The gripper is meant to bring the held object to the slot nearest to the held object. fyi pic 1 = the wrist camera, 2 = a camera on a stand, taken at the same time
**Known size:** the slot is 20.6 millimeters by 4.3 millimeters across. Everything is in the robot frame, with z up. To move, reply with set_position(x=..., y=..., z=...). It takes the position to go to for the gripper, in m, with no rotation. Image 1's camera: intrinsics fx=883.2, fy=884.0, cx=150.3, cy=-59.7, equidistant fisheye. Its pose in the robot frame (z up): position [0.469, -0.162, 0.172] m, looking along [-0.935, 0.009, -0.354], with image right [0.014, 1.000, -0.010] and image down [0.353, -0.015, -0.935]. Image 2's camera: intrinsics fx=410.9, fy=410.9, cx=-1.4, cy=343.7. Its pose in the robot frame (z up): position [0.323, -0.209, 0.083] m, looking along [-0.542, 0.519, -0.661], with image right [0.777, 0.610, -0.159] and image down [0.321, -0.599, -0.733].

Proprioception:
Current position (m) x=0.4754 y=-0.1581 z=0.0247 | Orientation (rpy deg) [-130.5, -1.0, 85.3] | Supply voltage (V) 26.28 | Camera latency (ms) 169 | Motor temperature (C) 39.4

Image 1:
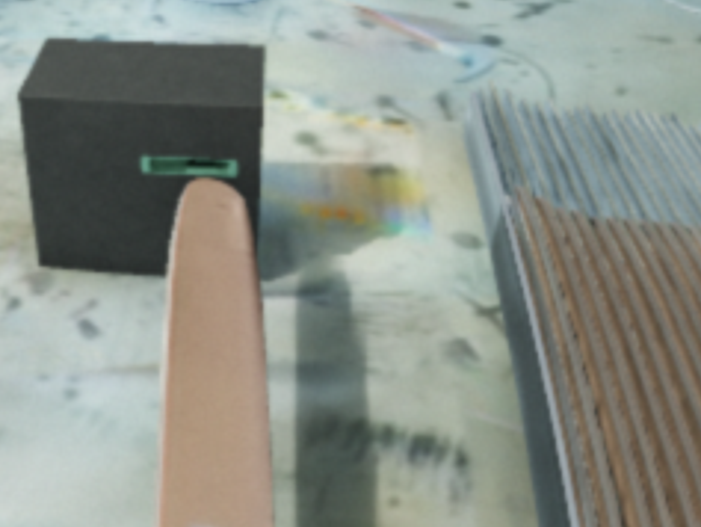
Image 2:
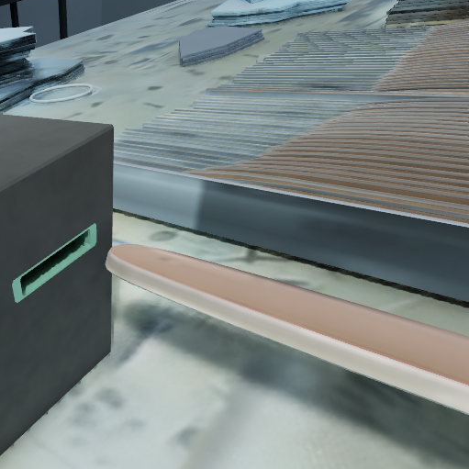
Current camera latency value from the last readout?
169 ms

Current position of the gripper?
x=0.4754 y=-0.1581 z=0.0247

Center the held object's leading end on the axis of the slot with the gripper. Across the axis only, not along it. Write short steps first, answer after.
Now at x=0.4754 y=-0.1581 z=0.0247
Move by x=-0.0010 y=-0.0068 z=-0.0006
x: 0.4754 - 0.0010 = 0.4744
y: -0.1581 - 0.0068 = -0.1649
z: 0.0247 - 0.0006 = 0.0241
So: set_position(x=0.4744, y=-0.1649, z=0.0241)
